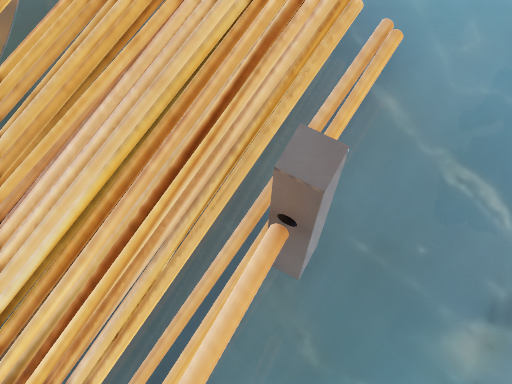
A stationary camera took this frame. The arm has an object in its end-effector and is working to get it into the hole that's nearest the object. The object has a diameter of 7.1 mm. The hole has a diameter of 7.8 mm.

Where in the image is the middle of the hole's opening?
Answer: [287, 220]

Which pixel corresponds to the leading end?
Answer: [280, 229]

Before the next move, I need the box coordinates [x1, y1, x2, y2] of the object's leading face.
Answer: [270, 222, 289, 236]

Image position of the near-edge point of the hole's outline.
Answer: [289, 216]

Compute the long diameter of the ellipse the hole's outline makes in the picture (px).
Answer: 23 px

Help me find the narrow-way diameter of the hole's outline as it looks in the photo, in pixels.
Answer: 8 px

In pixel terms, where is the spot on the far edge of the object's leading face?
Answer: [277, 234]

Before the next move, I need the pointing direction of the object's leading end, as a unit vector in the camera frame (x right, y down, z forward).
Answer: [0.44, -0.69, 0.57]

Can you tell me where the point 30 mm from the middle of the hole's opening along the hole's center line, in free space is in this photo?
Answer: [245, 294]

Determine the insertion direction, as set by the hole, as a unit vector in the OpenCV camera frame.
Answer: [0.48, -0.80, 0.37]

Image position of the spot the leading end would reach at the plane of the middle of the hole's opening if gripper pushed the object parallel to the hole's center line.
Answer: [285, 220]

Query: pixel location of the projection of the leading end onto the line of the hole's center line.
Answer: [281, 230]

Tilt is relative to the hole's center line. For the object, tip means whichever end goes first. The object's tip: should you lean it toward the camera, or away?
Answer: toward

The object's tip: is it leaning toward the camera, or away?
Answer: away

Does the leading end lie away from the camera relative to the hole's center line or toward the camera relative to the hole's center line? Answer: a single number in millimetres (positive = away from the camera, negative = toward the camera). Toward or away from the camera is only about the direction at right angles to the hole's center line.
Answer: 0.7

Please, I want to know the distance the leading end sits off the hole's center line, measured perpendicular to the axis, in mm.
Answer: 0.9 mm
